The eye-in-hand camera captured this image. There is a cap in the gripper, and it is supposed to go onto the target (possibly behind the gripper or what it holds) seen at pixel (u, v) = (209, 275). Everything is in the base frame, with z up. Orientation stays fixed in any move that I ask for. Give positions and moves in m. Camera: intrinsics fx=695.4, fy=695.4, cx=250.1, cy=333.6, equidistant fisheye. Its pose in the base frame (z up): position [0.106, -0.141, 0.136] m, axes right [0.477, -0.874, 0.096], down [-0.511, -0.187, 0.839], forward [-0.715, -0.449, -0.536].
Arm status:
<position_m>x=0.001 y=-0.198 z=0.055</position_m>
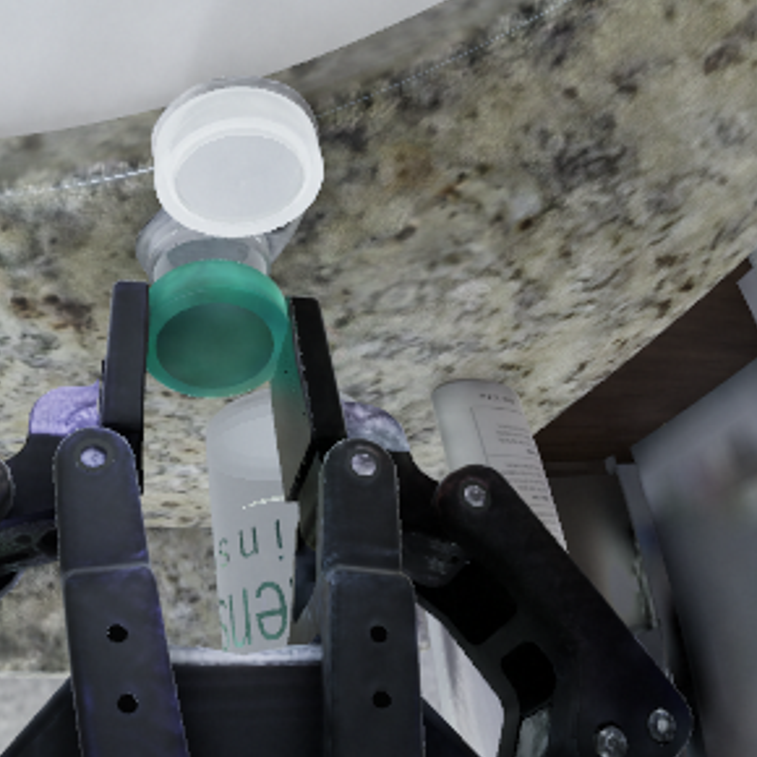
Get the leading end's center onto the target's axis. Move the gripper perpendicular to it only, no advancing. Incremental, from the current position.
x=0.000 y=0.000 z=0.000
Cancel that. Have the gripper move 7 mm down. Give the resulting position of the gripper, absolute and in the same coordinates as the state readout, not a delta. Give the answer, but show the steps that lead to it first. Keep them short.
Now at x=0.001 y=-0.198 z=0.055
Move by x=0.000 y=0.000 z=-0.007
x: 0.001 + 0.000 = 0.001
y: -0.198 + 0.000 = -0.198
z: 0.055 - 0.007 = 0.048
Answer: x=0.001 y=-0.198 z=0.048
